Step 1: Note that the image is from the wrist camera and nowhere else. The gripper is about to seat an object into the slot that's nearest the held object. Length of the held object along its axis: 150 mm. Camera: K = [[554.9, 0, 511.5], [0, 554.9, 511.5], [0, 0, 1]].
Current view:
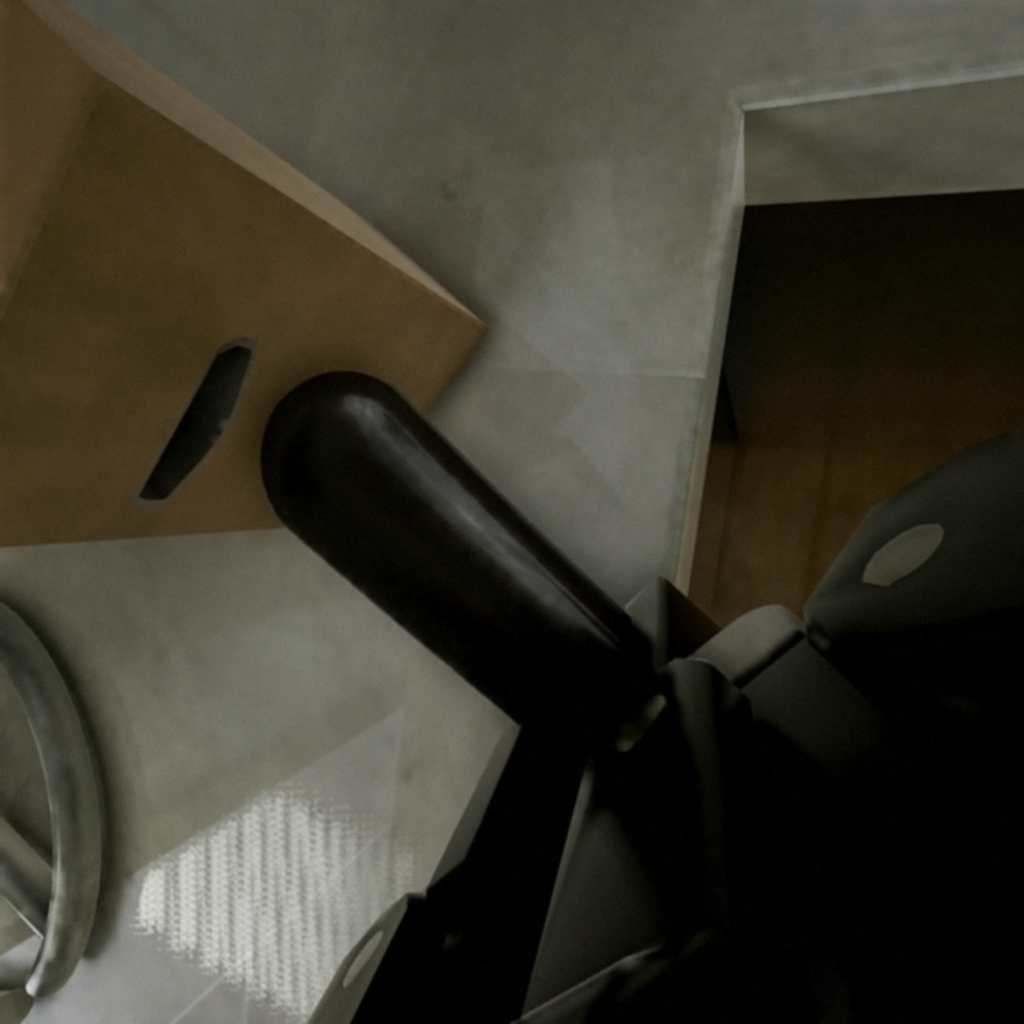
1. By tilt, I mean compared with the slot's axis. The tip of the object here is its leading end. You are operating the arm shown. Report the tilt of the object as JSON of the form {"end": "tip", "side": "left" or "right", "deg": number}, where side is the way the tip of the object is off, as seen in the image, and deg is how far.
{"end": "tip", "side": "left", "deg": 8.8}
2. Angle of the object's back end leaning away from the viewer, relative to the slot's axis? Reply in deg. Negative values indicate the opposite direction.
14.9
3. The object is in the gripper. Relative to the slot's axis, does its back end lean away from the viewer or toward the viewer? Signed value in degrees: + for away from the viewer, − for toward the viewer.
14.9
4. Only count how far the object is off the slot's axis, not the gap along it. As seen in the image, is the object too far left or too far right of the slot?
Too far right
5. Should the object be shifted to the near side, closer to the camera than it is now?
No
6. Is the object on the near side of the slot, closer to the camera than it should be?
Yes
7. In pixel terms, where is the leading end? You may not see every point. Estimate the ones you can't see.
(279, 408)
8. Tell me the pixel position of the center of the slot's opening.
(201, 427)
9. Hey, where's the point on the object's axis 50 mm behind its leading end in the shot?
(565, 648)
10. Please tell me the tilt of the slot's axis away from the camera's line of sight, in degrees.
49.1 degrees
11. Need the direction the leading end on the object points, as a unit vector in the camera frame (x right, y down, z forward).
[-0.77, -0.64, -0.01]
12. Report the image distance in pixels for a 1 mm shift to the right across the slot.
7.9
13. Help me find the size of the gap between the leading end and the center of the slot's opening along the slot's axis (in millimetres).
5.6 mm
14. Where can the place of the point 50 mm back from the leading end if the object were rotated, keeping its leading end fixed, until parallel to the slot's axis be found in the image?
(540, 696)
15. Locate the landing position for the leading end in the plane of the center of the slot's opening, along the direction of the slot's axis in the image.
(255, 382)
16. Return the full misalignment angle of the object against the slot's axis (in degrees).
17.2 degrees
